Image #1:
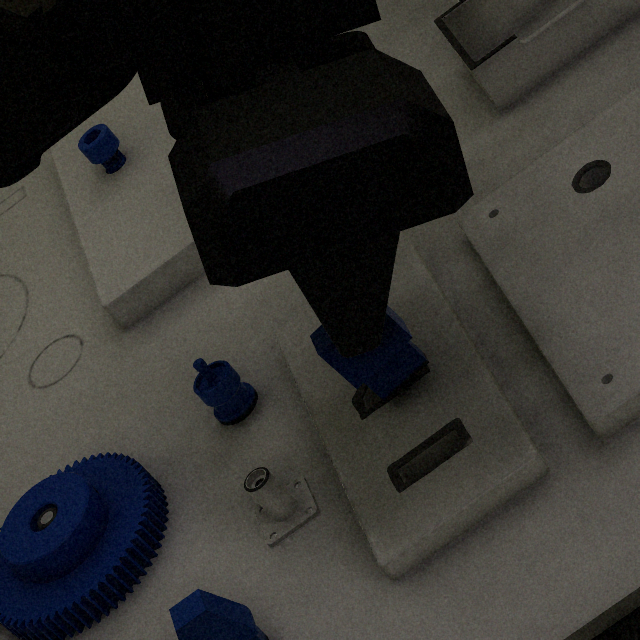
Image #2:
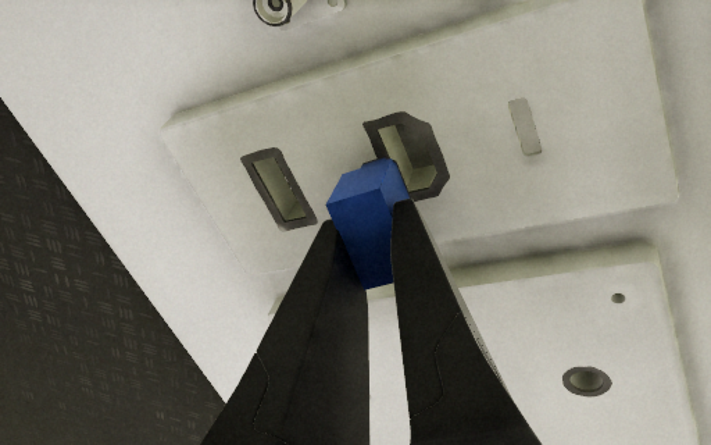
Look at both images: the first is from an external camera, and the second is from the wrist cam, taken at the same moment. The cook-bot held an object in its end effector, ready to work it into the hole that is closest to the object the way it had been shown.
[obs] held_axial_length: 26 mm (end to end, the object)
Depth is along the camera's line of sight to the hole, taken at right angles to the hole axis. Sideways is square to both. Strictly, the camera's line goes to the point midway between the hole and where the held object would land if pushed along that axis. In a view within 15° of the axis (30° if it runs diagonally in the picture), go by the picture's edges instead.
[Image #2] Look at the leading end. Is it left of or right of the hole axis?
left
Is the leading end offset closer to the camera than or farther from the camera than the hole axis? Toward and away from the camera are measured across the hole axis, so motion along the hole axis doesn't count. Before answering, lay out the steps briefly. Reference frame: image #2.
Image #2: leading end at (390, 189), hole at (409, 158)
Image #1: leading end at (404, 376), hole at (388, 381)
Let g be the gap along the axis, d the offset away from image #2's camera, and s the offset to the right in image #2
s ≈ -1.7 mm
In image #2 it looks 8.5 mm out along the axis: 0.55 g + 0.84 d + 0.01 s = 8.5
In image #1 it looks -1.7 mm out along the axis: 0.8 g - 0.44 d + 0.41 s = -1.7
Solving: g = 3.2 mm, d = 8.1 mm
Final answer: farther
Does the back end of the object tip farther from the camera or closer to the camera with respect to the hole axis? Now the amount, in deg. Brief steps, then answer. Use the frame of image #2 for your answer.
If it were straight, the object would be seen about 36° from end-on
It's seen about 25° from end-on
Its back end leans 36 - 25 = 11° closer to the camera, so its leading end points farther from the camera
Final answer: 11° closer
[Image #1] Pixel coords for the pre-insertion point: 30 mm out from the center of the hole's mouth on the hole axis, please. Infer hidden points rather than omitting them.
(331, 314)
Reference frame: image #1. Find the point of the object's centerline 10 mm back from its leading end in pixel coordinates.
(380, 354)
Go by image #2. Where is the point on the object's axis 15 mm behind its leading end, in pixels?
(380, 216)
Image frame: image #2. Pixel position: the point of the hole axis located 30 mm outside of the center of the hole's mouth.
(380, 235)
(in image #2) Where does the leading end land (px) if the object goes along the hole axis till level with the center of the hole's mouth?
(393, 182)
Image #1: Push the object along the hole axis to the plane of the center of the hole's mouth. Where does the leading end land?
(410, 383)
